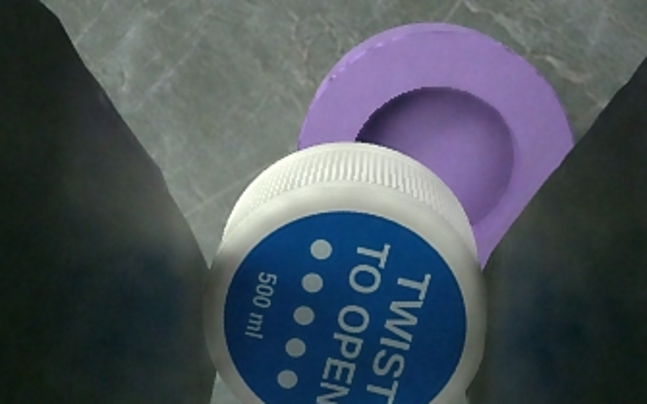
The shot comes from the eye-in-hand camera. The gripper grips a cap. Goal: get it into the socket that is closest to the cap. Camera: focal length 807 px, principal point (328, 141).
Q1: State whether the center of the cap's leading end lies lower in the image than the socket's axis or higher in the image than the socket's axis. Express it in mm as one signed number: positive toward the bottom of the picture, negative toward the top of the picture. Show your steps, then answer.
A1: Leading end at (348, 264), socket at (435, 171)
Gap along the axis ≈ 58.7 mm
Pushed straight in, it lands at (357, 150)
Its miss has a component of 20.1 px toward the top of the picture
Scale that way ≈ 5.06 px/mm
Offset = 20.1 / 5.06 = 4.0 mm
Answer: -4.0
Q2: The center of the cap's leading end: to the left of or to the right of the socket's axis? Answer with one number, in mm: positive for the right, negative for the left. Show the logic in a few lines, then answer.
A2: Leading end at (348, 264), socket at (435, 171)
Gap along the axis ≈ 58.7 mm
Pushed straight in, it lands at (357, 150)
Its miss has a component of 78.3 px to the left
Scale that way ≈ 5.23 px/mm
Offset = 78.3 / 5.23 = 15.0 mm
Answer: -15.0
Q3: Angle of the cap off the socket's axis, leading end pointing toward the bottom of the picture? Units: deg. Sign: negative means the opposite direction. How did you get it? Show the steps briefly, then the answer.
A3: Leading end at (348, 264)
10 mm back along its center line: (345, 301)
If it were straight, that would be at (345, 298)
The difference has a component of 2.8 px toward the bottom of the picture
At about 8.57 px/mm, that's 2.8 / 8.57 = 0.3 mm
Its tail end leans asin(0.3 / 10) = 2° that way, so its leading end points toward the top of the picture
Answer: -2
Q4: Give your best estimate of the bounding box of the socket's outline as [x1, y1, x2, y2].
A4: [349, 87, 522, 253]
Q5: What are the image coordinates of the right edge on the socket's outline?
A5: (522, 173)
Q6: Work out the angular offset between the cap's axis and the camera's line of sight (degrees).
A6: 23°
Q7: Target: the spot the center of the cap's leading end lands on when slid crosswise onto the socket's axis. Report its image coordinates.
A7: (471, 297)
